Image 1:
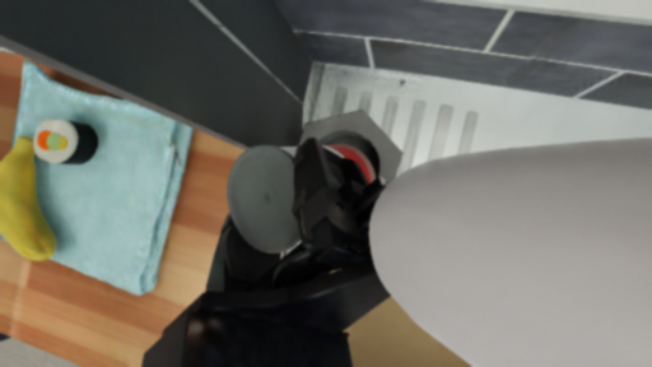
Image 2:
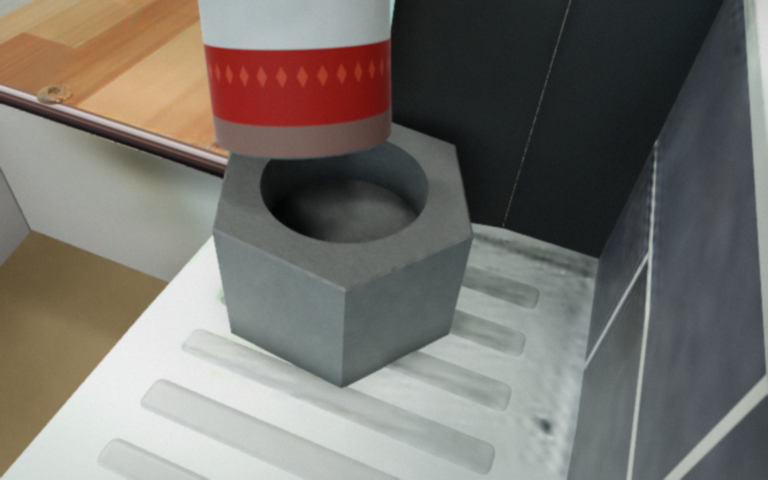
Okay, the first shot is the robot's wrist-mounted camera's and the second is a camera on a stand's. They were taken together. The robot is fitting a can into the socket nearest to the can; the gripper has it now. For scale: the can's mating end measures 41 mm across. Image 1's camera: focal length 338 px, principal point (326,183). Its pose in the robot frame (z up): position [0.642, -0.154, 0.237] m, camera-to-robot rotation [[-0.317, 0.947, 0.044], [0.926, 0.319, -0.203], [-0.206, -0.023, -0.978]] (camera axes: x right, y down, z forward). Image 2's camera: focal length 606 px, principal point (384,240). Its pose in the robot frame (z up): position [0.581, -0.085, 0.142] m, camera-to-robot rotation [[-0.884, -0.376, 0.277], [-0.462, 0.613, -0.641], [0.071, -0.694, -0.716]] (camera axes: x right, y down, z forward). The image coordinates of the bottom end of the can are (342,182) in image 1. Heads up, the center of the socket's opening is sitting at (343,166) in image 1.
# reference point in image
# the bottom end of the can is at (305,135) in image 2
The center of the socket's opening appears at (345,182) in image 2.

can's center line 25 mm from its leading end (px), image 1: (316,188)
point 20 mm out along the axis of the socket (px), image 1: (337,163)
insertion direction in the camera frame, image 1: [0.21, 0.02, 0.98]
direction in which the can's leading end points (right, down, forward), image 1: [0.54, -0.11, 0.84]
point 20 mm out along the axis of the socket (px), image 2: (347,116)
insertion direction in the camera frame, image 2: [-0.07, 0.69, 0.72]
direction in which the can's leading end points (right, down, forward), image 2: [0.01, 0.91, 0.41]
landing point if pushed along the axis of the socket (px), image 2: (306,181)
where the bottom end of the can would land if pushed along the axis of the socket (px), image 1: (346,183)
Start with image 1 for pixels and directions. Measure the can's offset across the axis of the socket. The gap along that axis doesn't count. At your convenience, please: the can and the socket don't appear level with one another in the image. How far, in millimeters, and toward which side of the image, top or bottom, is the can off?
Toward the bottom, 9.7 mm
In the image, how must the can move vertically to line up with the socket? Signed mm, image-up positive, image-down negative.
+9.7 mm
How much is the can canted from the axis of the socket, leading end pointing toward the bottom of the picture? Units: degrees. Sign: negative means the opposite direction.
-8
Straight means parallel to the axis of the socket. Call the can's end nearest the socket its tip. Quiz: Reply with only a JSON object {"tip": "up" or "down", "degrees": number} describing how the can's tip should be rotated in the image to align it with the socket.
{"tip": "down", "degrees": 8}
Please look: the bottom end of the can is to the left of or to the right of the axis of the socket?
right
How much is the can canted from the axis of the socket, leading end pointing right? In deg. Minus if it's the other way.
21
